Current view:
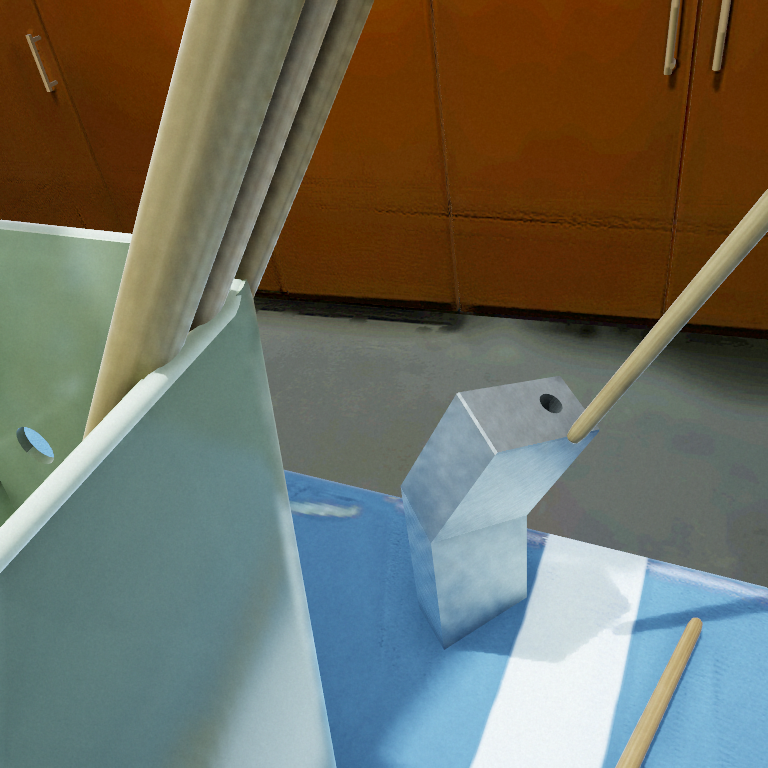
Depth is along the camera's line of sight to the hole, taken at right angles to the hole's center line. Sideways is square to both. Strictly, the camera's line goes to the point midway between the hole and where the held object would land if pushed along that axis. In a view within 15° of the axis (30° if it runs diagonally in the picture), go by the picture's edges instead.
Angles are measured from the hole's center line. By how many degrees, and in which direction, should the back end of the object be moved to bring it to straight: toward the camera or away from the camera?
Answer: 17°, toward the camera

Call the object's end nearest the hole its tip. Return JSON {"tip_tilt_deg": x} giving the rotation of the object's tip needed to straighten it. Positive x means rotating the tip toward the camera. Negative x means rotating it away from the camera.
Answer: {"tip_tilt_deg": -17}

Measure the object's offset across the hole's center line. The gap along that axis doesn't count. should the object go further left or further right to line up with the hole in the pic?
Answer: further left

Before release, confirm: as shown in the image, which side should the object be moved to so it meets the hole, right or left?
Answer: Left

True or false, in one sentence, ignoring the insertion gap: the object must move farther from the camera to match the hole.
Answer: True, it must move farther from the camera.
